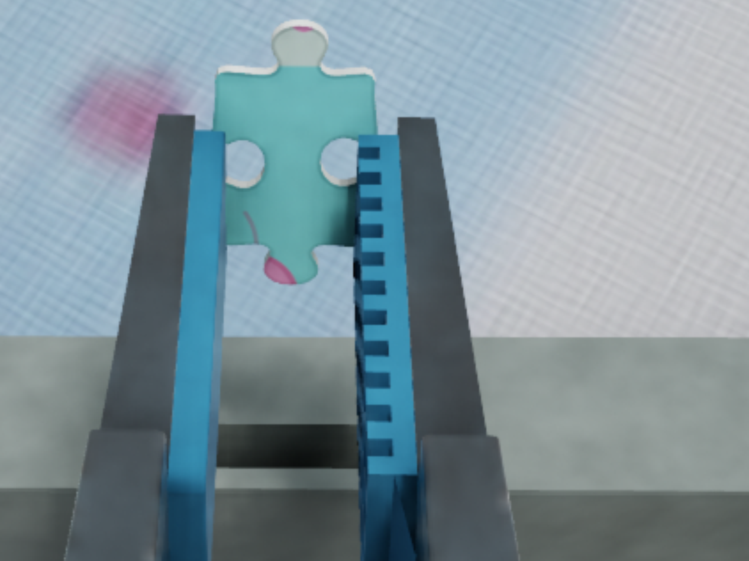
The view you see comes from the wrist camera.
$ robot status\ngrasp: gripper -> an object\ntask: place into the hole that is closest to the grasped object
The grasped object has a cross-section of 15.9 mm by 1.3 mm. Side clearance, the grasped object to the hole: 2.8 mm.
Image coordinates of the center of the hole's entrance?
[284, 446]

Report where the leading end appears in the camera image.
[290, 281]

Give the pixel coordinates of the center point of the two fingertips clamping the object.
[295, 192]

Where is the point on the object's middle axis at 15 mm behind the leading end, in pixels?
[293, 154]

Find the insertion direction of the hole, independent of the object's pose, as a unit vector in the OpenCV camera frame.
[0.02, 0.78, 0.63]

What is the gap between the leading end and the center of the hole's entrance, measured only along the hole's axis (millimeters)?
28

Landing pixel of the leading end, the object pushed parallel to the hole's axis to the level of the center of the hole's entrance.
[292, 477]

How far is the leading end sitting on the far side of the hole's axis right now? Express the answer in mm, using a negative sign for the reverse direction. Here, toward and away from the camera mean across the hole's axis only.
-5

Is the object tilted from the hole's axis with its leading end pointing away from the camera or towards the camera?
towards

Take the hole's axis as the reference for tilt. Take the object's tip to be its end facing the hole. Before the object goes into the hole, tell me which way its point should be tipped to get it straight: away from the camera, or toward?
Away

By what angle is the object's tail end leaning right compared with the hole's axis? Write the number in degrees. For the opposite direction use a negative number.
2

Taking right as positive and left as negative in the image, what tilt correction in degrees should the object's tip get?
2°

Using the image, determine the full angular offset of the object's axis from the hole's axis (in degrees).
5

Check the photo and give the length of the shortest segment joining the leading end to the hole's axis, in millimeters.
5
